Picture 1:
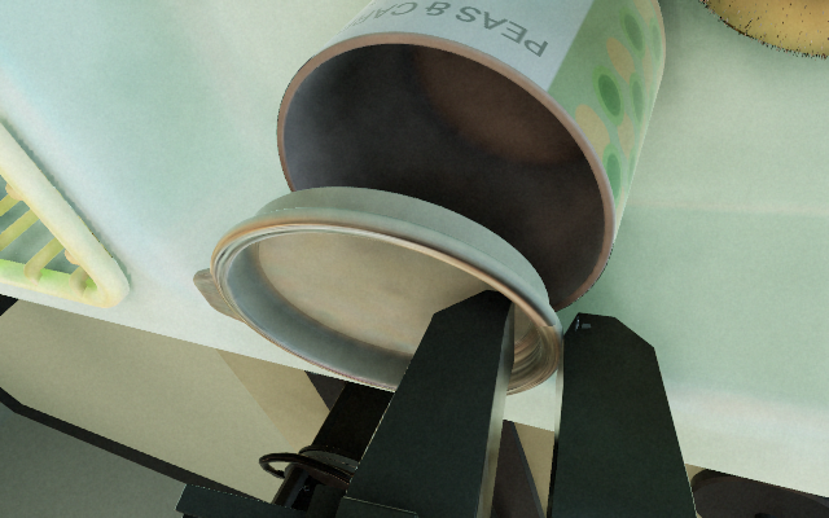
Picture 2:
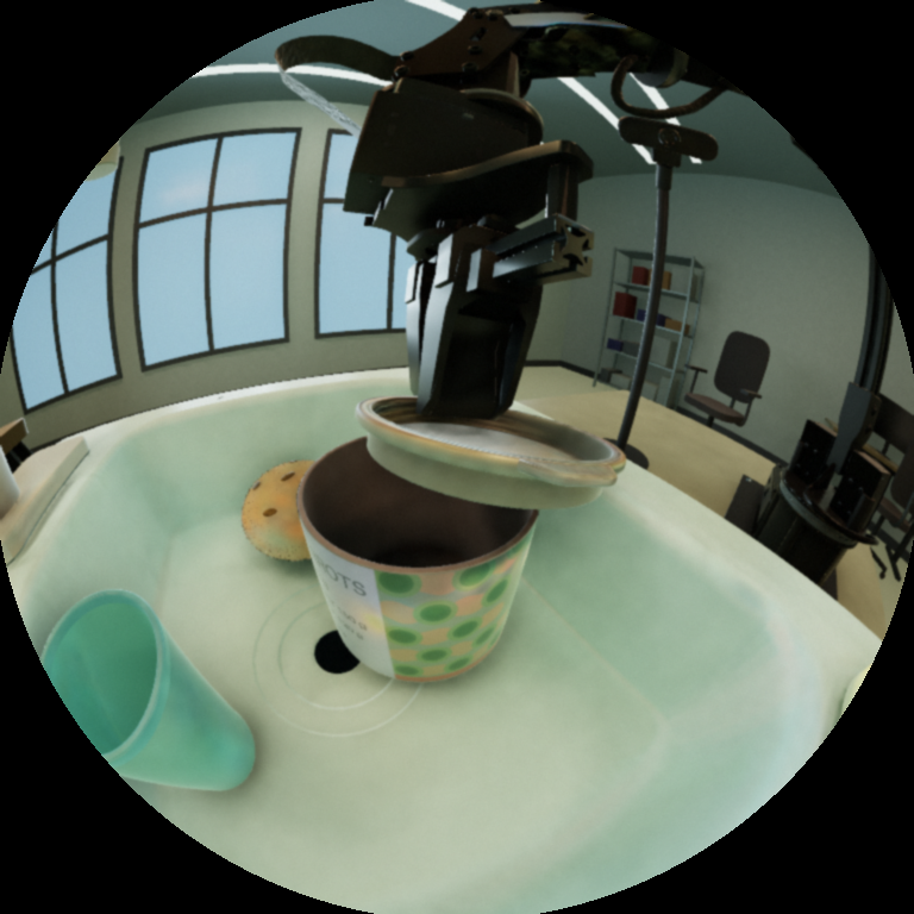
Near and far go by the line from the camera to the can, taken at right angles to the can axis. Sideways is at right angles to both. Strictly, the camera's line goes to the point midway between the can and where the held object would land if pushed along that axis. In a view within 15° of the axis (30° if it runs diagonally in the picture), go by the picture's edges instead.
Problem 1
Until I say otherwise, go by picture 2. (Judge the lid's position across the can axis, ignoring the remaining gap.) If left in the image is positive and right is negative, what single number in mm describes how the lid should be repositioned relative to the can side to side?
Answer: +17 mm

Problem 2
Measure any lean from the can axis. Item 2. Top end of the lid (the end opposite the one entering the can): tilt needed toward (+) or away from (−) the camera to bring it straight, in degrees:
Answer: 12°

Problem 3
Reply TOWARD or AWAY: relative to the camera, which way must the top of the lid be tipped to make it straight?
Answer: TOWARD

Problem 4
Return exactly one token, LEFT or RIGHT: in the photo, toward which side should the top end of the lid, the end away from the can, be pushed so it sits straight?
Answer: LEFT

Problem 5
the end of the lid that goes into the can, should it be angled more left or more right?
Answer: right

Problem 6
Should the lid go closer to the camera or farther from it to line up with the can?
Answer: Closer

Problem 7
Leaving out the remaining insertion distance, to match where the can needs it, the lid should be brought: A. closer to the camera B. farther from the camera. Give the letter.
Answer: A

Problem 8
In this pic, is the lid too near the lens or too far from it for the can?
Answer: Too far
